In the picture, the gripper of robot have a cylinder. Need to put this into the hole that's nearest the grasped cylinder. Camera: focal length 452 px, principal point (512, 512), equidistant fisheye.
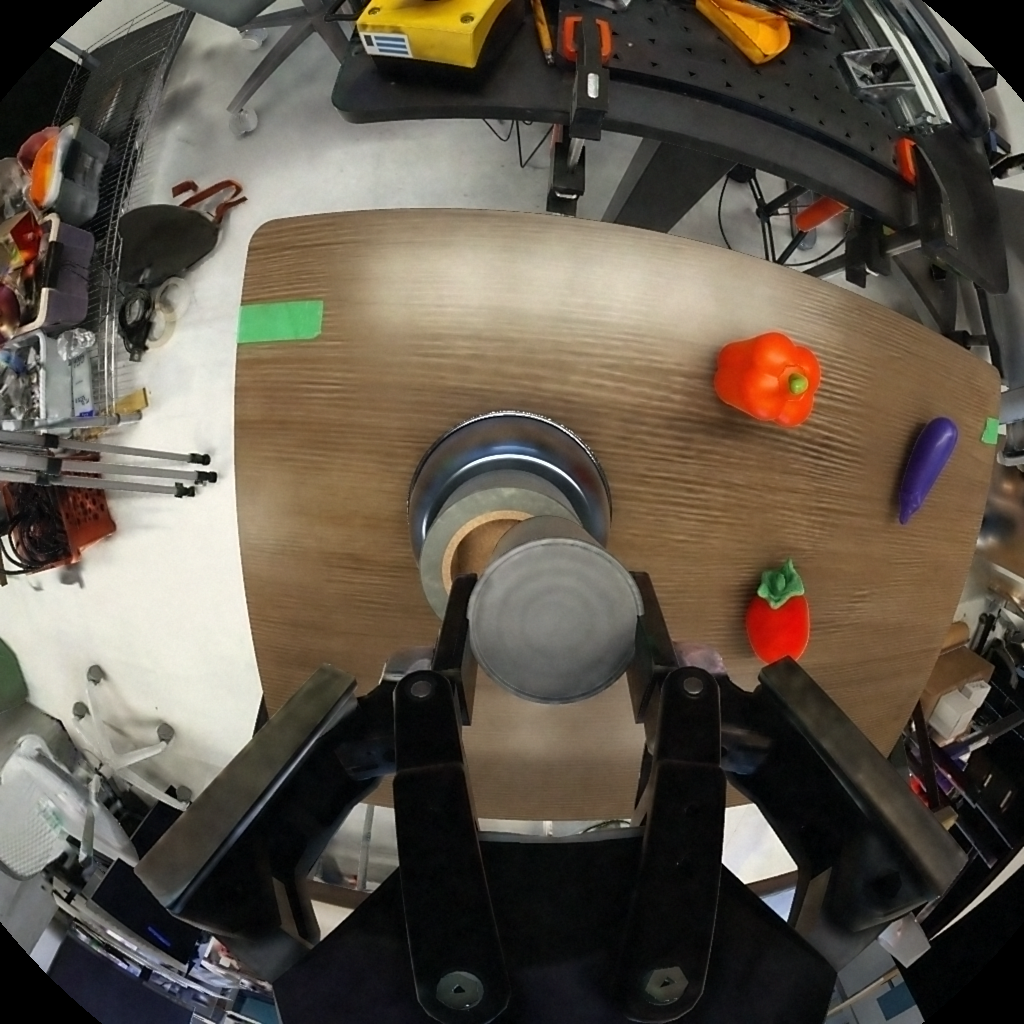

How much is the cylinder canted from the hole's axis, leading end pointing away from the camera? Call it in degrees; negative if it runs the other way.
+10
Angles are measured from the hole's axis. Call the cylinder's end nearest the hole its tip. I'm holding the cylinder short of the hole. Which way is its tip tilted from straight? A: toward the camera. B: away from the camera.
B
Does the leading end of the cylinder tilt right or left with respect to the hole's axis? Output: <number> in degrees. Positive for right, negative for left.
+1
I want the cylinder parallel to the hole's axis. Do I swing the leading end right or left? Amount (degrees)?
left, 1 degree
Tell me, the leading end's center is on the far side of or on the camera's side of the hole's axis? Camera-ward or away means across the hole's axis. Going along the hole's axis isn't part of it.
camera's side
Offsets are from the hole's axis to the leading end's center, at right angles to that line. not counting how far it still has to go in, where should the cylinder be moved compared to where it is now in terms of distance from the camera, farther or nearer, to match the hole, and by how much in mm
farther, 2 mm
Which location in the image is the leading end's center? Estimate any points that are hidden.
(546, 572)
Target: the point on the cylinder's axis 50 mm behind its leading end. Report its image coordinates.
(553, 610)
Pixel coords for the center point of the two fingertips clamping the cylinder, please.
(552, 595)
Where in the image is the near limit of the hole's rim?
(501, 518)
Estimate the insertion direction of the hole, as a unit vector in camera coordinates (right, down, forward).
[0.00, -0.25, 0.97]
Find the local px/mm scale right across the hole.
2.6
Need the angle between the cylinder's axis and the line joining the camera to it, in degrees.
12 degrees
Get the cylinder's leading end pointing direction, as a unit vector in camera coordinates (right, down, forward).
[0.04, -0.07, 1.00]
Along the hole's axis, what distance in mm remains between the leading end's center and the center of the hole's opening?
6 mm
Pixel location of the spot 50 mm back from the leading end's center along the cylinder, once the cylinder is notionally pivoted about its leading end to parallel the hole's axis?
(560, 639)
